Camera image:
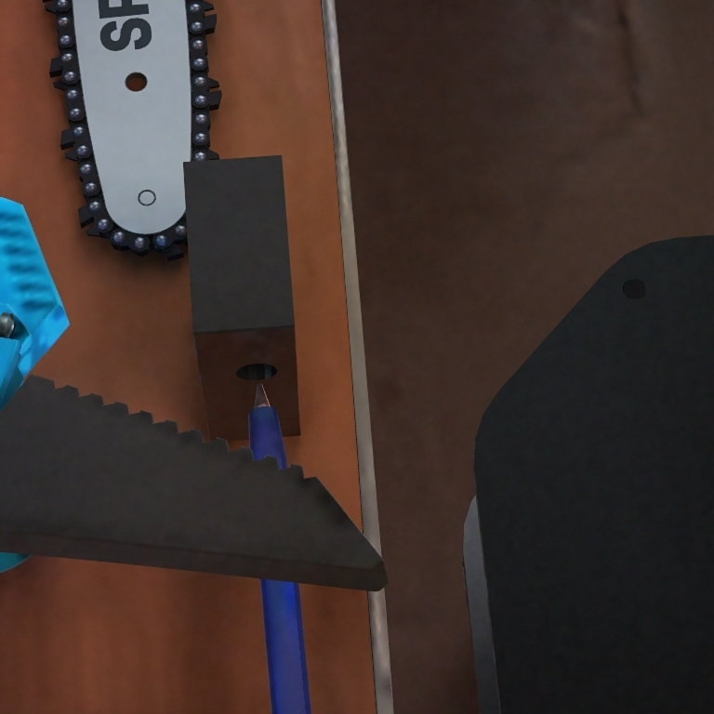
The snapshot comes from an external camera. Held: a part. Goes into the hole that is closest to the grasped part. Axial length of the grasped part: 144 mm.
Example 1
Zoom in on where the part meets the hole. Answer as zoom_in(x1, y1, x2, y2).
zoom_in(160, 320, 310, 470)
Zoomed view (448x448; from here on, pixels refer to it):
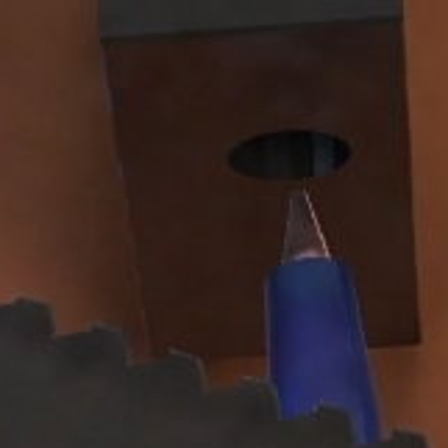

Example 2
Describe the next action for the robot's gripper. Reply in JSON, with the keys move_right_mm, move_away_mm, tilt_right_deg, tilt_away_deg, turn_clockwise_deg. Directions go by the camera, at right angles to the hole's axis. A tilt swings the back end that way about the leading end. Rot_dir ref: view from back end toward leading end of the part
{"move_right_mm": -0.5, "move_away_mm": 0.0, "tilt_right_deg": -3, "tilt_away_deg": 5, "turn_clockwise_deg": 0}

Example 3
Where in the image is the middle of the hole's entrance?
(289, 155)

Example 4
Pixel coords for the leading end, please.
(298, 193)

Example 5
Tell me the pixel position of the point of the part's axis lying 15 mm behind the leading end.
(318, 350)

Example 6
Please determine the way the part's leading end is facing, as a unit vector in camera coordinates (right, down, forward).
[-0.13, -0.87, 0.47]

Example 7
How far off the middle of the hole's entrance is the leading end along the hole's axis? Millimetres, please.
4 mm

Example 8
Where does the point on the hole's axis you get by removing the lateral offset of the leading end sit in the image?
(291, 193)

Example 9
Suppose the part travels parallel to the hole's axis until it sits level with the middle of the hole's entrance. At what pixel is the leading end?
(295, 154)
